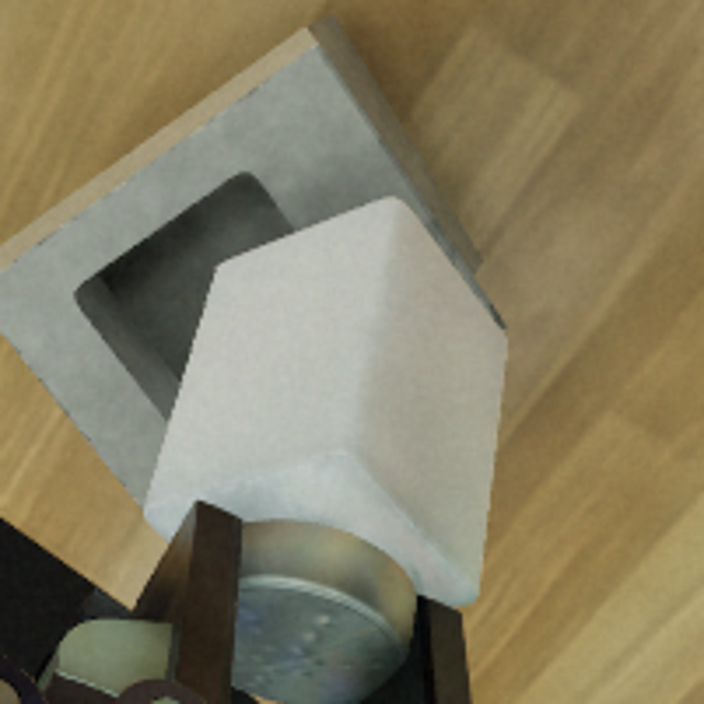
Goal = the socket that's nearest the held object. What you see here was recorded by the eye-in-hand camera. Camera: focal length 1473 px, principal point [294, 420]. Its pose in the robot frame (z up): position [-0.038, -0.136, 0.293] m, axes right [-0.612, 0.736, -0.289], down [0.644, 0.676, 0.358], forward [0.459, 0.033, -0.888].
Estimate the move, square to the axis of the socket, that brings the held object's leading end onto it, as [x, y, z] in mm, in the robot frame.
[19.3, -11.5, 7.8]
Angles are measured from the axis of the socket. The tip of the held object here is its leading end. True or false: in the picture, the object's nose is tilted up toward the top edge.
True
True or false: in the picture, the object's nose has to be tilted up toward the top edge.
False
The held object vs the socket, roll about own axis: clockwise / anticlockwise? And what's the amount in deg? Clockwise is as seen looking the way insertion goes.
Clockwise, 2 degrees
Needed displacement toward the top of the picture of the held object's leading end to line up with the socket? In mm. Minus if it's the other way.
-8
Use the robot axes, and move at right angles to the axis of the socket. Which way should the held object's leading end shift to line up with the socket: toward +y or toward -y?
-y
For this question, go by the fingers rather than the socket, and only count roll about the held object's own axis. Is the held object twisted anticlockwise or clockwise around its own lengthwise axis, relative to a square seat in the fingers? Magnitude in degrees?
Clockwise, 30 degrees
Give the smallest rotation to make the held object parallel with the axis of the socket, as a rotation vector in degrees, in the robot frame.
[9, -31, 9]
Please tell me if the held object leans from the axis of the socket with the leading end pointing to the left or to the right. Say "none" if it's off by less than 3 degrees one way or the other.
Right
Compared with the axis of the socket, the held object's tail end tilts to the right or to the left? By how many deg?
Left, 12 degrees
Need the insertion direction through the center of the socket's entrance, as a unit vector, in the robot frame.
[0.25, -0.22, -0.94]
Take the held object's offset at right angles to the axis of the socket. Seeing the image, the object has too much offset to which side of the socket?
The right
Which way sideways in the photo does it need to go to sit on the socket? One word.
left
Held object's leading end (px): [363, 300]
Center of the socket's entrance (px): [223, 319]
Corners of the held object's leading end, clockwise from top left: [211, 260], [399, 185], [515, 340], [333, 398]
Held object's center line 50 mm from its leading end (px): [310, 555]
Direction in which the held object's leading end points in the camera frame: [0.18, -0.75, 0.63]
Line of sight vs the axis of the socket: 15 degrees
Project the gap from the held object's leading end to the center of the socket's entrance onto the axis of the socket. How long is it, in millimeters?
Unclear from nearly end-on: about 1 to 28 mm. A side view would help.
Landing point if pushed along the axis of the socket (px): [354, 275]
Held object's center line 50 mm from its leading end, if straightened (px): [397, 397]
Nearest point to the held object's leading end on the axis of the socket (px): [222, 348]
